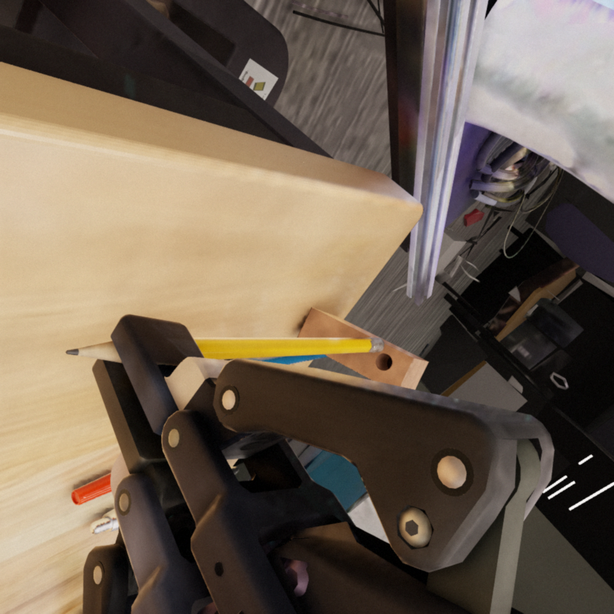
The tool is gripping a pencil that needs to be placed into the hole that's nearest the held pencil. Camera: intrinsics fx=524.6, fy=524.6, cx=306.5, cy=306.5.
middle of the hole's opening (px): (383, 361)
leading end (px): (377, 344)
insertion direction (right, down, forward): [0.38, 0.13, 0.92]
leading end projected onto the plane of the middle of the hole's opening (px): (383, 346)
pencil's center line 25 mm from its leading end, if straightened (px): (364, 341)
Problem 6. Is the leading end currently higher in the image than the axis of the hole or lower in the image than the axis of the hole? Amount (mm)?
9 mm higher
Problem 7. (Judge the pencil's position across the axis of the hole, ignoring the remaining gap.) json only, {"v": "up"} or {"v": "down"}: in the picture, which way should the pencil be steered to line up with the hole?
{"v": "down"}
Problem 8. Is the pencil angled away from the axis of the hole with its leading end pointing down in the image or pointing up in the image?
up
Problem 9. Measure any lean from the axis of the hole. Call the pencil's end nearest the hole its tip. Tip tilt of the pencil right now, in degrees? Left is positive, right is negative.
-11.2°
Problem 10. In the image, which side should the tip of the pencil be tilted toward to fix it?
Left
